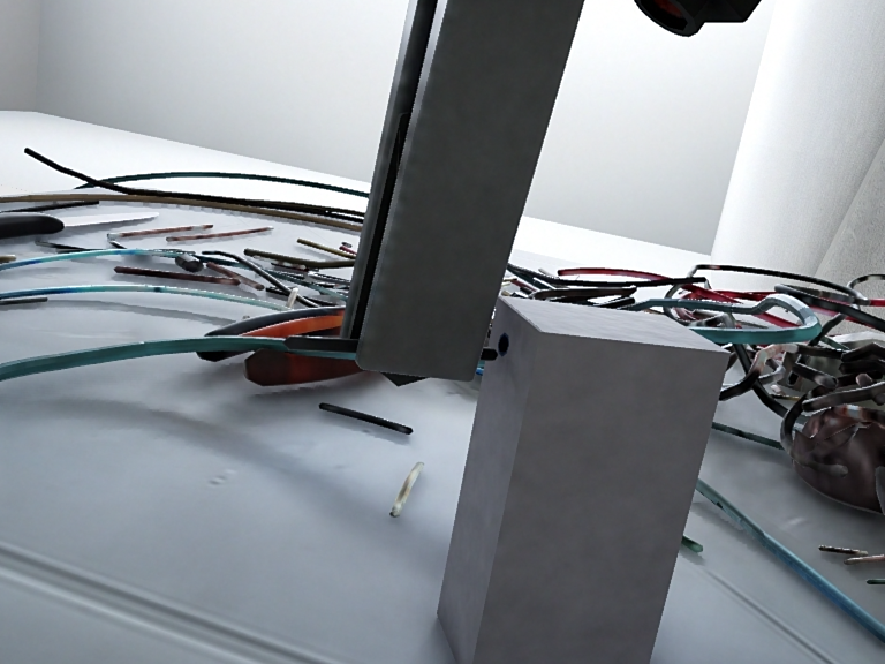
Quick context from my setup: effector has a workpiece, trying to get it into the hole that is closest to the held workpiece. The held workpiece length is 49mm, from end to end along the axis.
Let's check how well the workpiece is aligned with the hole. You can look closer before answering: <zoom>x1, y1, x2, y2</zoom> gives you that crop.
<zoom>420, 290, 540, 410</zoom>
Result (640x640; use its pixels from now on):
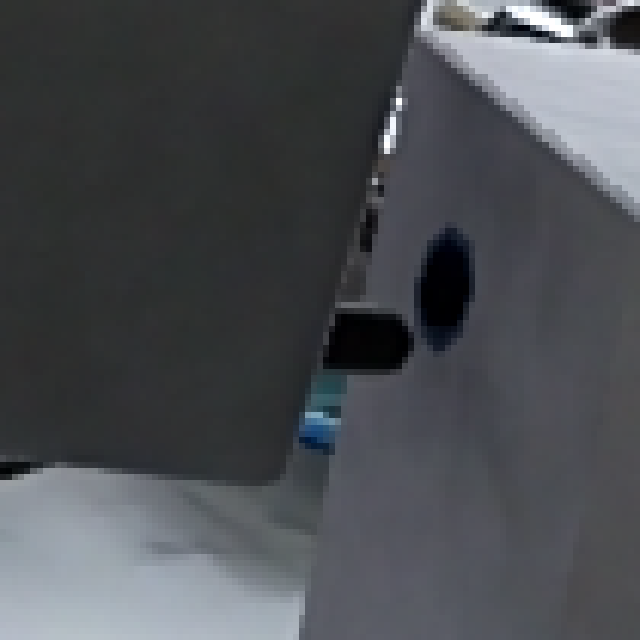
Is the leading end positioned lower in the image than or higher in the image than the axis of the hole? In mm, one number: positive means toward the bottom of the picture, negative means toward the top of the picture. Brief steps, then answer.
Leading end at x=418, y=343, hole at x=444, y=289
Gap along the axis ≈ 1.3 mm
Pushed straight in, it lands at x=446, y=346
Its miss has a component of 57.0 px toward the bottom of the picture
Scale that way ≈ 23.93 px/mm
Offset = 57.0 / 23.93 = 2.4 mm
So: 2.4
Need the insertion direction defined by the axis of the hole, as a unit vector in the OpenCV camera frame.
[0.96, 0.10, 0.27]
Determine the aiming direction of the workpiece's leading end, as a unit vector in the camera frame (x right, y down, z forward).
[0.92, 0.06, 0.39]
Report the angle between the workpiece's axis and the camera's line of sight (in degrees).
64
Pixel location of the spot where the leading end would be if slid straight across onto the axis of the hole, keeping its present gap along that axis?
x=416, y=286
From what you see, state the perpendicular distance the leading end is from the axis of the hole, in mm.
2.6
